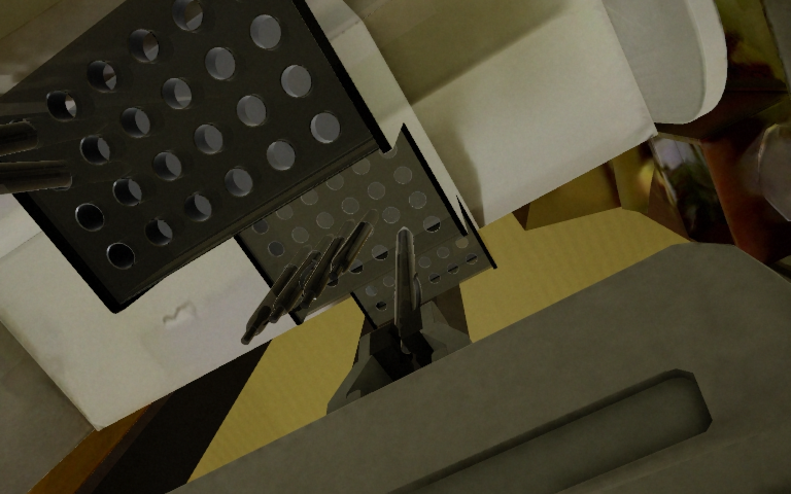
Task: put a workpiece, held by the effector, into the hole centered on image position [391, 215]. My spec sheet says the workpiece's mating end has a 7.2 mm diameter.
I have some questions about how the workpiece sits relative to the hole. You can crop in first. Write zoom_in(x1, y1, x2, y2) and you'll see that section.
zoom_in(350, 160, 460, 270)
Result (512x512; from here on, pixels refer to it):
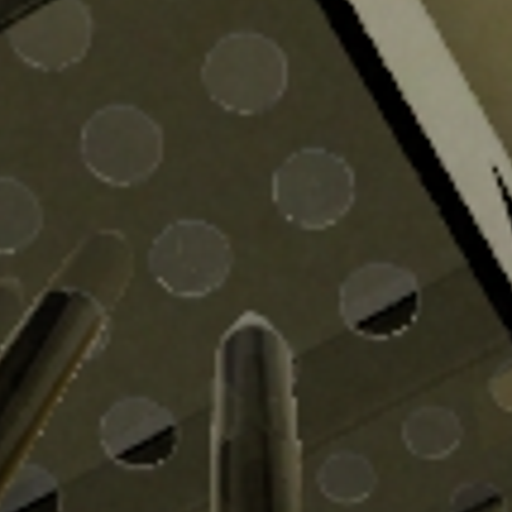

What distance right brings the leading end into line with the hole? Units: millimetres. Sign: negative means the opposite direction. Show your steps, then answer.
Leading end at [252, 323], hole at [190, 260]
Gap along the axis ≈ 7.5 mm
Pushed straight in, it lands at [253, 309]
Its miss has a component of 71.2 px right
Scale that way ≈ 6.93 px/mm
Offset = 71.2 / 6.93 = 10.3 mm
Final answer: -10.3

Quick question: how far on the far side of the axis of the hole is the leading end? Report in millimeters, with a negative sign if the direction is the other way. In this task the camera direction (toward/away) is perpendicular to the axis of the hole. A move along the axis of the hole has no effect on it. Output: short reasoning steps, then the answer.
Leading end at [252, 323], hole at [190, 260]
Gap along the axis ≈ 7.5 mm
Pushed straight in, it lands at [253, 309]
Its miss has a component of 37.0 px farther from the camera
Scale that way ≈ 6.7 px/mm
Offset = 37.0 / 6.7 = 5.5 mm
Final answer: 5.5

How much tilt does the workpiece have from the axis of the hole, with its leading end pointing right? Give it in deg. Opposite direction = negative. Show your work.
Leading end at [252, 323]
50 mm back along its center line: [255, 457]
If it were straight, that would be at [238, 436]
The difference has a component of 20.8 px right
At about 8.27 px/mm, that's 20.8 / 8.27 = 2.5 mm
Its tail end leans asin(2.5 / 50) = 3° that way, so its leading end points left
Final answer: -3

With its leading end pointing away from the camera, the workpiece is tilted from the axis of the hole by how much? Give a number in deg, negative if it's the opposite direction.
-3

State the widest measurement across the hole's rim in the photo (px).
76 px

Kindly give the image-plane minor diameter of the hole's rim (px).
73 px

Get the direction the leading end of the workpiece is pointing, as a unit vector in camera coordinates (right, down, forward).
[0.01, -0.36, 0.93]

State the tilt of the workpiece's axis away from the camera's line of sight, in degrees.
19°

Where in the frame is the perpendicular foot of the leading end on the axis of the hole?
[187, 273]
